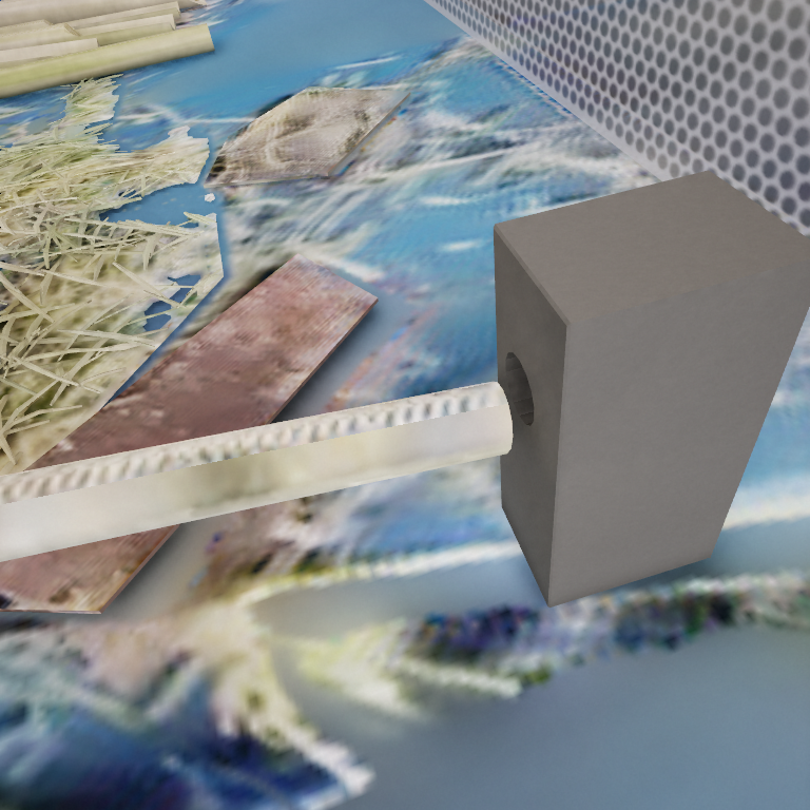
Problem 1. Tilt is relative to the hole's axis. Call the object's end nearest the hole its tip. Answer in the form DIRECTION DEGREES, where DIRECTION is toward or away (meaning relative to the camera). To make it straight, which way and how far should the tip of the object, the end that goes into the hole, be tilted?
toward 5
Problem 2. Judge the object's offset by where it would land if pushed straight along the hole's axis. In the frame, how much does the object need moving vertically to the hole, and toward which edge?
5.5 mm, toward the top edge
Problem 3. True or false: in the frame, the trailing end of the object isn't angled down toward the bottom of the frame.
True
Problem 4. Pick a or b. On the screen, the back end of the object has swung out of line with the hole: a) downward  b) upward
b
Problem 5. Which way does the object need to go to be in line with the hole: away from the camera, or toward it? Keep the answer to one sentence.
It needs to go away from the camera.
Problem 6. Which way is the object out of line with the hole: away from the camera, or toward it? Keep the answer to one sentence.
It is out of line toward the camera.
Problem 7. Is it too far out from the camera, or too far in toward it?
Too far in toward the camera, 2.5 mm.
